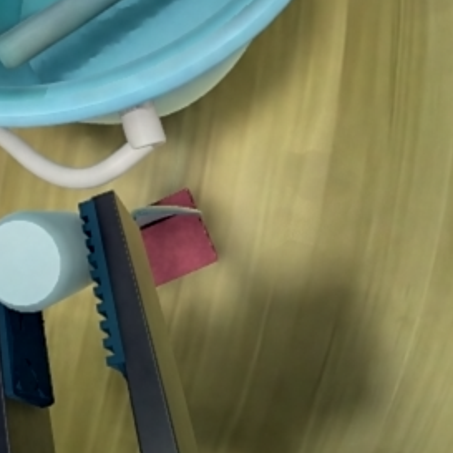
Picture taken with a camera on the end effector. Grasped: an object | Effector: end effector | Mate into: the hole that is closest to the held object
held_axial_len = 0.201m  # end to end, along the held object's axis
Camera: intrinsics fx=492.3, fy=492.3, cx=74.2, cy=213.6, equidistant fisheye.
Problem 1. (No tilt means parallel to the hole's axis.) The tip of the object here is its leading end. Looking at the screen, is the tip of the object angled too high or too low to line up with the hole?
Too low

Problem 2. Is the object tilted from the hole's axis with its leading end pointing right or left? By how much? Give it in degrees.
0.1 deg left
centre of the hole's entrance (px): x=142, y=224
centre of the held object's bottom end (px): x=144, y=223
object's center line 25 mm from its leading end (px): x=138, y=223
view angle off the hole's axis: 9.2 deg
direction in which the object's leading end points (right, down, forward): [0.28, 0.00, 0.96]
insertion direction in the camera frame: [0.29, -0.03, 0.96]
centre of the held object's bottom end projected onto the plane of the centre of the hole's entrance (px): x=145, y=223
